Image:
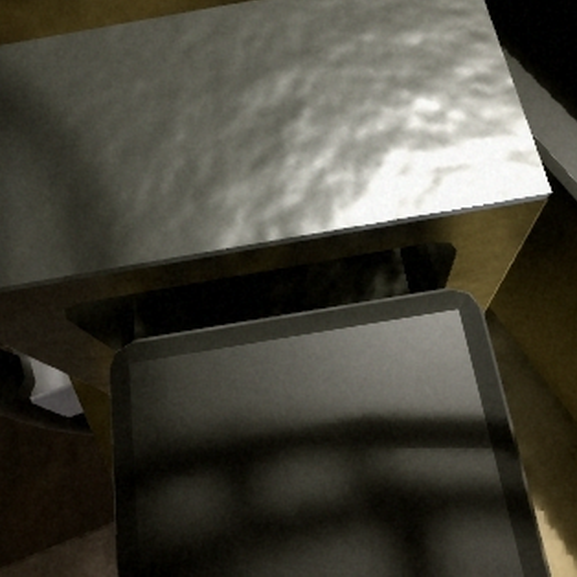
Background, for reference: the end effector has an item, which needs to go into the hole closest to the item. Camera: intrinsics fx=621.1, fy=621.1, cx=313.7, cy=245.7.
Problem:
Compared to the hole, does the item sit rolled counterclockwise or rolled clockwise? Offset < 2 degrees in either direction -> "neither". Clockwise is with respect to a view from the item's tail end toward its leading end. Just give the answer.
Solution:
neither
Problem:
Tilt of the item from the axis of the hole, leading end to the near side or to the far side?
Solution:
Near side
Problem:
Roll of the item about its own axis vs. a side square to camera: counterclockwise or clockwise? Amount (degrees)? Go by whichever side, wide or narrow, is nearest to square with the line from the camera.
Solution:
3 degrees counterclockwise
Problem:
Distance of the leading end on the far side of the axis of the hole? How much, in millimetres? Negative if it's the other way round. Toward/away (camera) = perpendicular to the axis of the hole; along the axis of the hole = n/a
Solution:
-1
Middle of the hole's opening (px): (271,308)
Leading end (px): (297,328)
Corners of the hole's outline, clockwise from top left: (49,308), (461,237), (438,309), (130,361)
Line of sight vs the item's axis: 77 degrees
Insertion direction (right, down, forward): [-0.15, -0.90, 0.41]
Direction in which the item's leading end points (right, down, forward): [-0.15, -0.93, 0.35]
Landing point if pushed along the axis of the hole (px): (294,304)
